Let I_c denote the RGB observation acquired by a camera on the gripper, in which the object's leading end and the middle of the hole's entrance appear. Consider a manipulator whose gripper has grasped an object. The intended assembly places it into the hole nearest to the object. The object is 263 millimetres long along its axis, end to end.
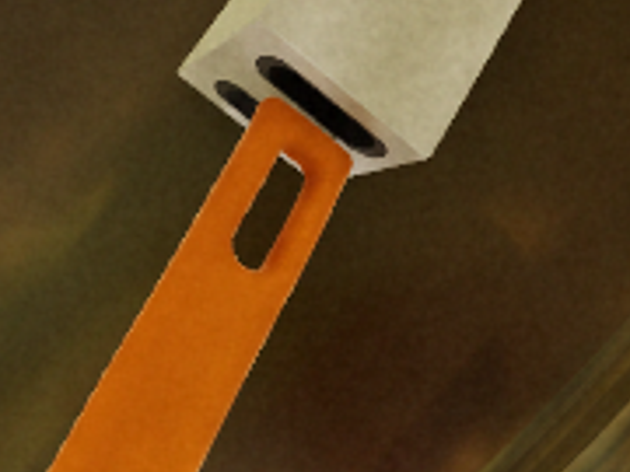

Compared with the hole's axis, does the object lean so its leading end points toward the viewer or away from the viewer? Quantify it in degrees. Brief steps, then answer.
If it were straight, the object would be seen about 69° from end-on
It's seen about 51° from end-on
Its rear end leans 69 - 51 = 18° toward the viewer, so its leading end points away from the viewer
=> 18 degrees away
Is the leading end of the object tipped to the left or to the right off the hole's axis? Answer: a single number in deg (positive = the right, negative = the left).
-5
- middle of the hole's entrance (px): [321, 108]
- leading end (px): [310, 127]
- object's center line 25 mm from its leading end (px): [258, 228]
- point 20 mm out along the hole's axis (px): [263, 194]
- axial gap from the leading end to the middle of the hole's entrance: 4.3 mm
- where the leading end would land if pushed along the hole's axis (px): [322, 109]
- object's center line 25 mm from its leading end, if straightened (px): [237, 237]
